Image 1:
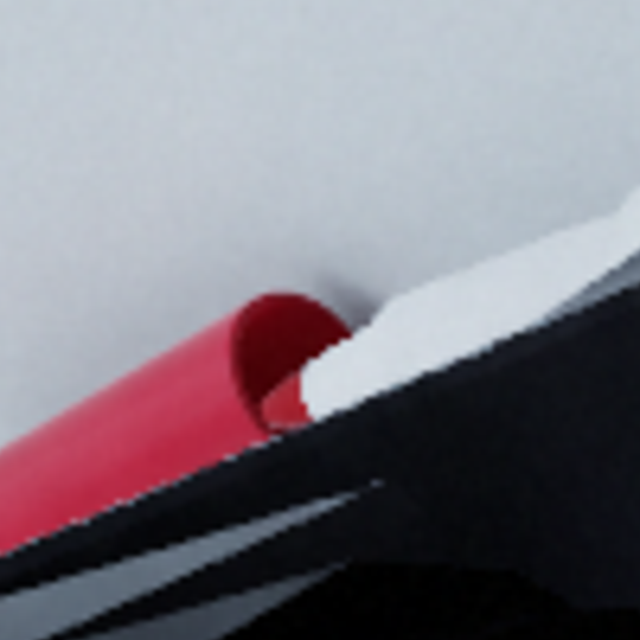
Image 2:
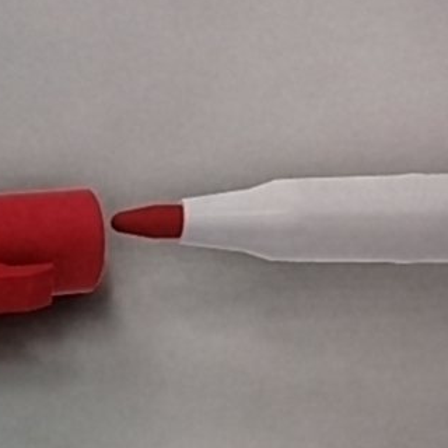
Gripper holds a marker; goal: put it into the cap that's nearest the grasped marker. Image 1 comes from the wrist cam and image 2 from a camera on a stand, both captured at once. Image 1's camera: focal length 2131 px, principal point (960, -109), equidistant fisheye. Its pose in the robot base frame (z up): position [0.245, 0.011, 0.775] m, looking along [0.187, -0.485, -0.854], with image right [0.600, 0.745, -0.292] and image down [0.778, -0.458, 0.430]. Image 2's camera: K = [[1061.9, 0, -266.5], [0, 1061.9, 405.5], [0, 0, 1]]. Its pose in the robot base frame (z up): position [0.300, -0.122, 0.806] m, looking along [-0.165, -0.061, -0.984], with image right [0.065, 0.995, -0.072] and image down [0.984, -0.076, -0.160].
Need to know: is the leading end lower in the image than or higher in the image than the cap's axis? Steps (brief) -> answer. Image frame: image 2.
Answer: Leading end at (110, 222), cap at (89, 239)
Gap along the axis ≈ 0.9 mm
Pushed straight in, it lands at (102, 222)
Its miss has a component of 15.8 px toward the top of the picture
Scale that way ≈ 9.76 px/mm
Offset = 15.8 / 9.76 = 1.6 mm
Answer: Higher
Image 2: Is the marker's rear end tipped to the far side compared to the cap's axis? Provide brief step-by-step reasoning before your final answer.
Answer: Leading end at (110, 222)
20 mm back along its center line: (322, 219)
If it were straight, that would be at (312, 205)
The difference has a component of 11.2 px to the near side
At about 5.06 px/mm, that's 11.2 / 5.06 = 2.2 mm
Its rear end leans asin(2.2 / 20) = 6° that way, so its leading end points to the far side
Answer: No
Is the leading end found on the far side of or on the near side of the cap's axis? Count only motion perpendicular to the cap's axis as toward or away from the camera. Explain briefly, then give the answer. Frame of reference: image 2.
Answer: Image 2: leading end at (110, 222), cap at (89, 239)
Image 1: leading end at (268, 412), cap at (303, 373)
Let g be the gap along the axis, d the offset away from image 2's camera, and s the offset downward in image 2
s ≈ -1.6 mm
In image 2 it looks 2.0 mm out along the axis: 0.96 g - 0.27 d = 2.0
In image 1 it looks -3.0 mm out along the axis: 0.64 g + 0.65 d + 0.41 s = -3.0
Solving: g = 0.8 mm, d = -4.4 mm
Answer: Near side
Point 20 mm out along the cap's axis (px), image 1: (505, 257)
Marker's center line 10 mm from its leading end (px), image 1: (367, 381)
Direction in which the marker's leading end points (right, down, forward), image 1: [-0.78, 0.34, 0.53]
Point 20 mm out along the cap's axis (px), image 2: (283, 223)
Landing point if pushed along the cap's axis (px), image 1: (260, 416)
